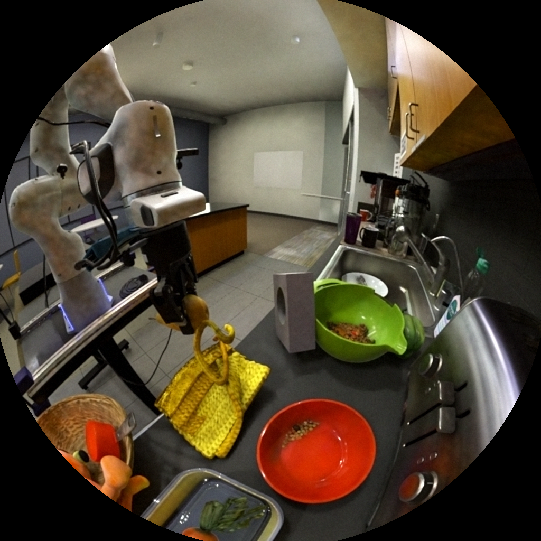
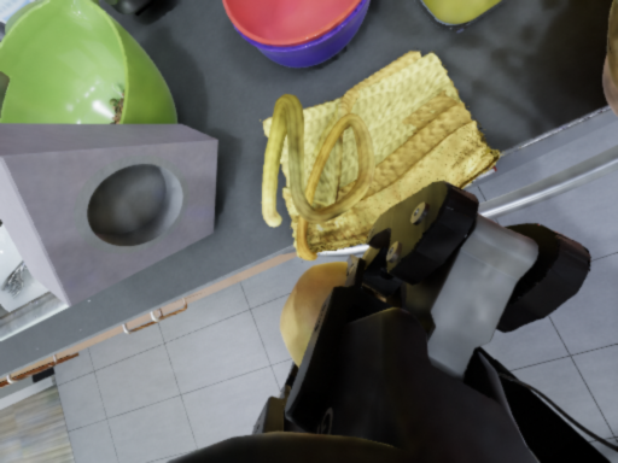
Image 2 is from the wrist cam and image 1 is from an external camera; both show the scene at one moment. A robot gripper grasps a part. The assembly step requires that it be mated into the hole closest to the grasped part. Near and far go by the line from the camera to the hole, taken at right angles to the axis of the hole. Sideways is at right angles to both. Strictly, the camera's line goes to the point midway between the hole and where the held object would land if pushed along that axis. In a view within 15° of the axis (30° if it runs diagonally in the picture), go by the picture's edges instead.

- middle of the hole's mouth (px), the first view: (280, 305)
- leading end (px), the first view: (207, 311)
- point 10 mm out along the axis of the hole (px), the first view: (275, 306)
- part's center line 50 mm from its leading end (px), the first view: (180, 315)
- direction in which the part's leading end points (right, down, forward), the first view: [0.98, -0.17, 0.09]
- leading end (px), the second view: (290, 293)
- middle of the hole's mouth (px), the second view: (143, 206)
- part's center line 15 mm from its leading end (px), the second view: (312, 305)
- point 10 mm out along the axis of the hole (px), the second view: (153, 212)
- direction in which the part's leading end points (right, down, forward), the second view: [-0.89, -0.45, 0.09]
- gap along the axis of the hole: 127 mm
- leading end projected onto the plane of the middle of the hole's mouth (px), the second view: (146, 208)
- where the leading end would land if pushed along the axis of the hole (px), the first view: (280, 306)

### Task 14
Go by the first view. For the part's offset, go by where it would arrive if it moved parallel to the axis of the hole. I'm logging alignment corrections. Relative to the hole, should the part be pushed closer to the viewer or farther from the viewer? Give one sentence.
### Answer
It should be pushed closer to the viewer.

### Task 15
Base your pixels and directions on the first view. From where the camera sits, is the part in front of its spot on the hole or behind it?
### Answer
behind

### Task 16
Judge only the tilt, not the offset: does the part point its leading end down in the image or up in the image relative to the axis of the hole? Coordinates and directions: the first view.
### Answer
up

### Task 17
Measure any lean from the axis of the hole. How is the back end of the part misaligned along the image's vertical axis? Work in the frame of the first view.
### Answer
Tilted down

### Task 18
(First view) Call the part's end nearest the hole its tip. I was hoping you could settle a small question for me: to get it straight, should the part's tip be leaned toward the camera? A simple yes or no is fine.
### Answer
No
